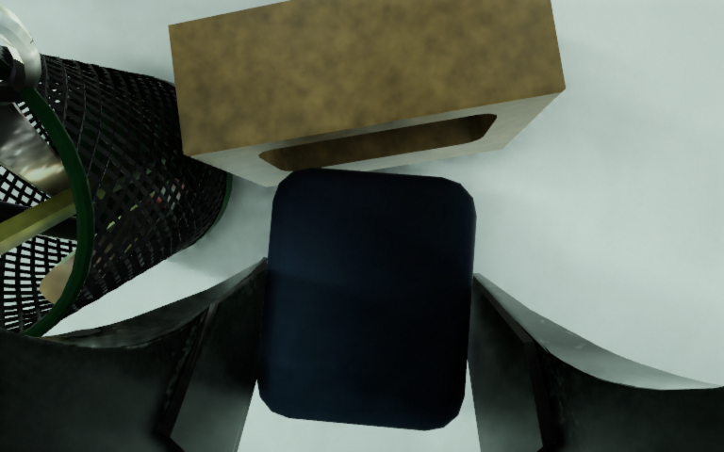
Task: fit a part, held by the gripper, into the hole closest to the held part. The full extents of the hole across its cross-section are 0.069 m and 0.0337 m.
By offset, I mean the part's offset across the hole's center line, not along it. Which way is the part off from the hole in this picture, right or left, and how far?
Left, 1.6 mm
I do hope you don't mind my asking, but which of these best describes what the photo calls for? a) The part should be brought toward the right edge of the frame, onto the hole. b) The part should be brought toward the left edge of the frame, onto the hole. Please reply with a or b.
a
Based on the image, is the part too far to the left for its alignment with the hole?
Yes
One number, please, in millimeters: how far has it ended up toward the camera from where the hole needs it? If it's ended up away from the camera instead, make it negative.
-14.8 mm
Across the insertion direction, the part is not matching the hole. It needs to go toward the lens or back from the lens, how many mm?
Toward the lens, 14.8 mm.
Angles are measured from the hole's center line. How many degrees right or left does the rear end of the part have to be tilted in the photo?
13° right.
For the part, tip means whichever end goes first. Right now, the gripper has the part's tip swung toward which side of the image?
Right
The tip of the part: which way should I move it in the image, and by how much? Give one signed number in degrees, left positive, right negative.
13°
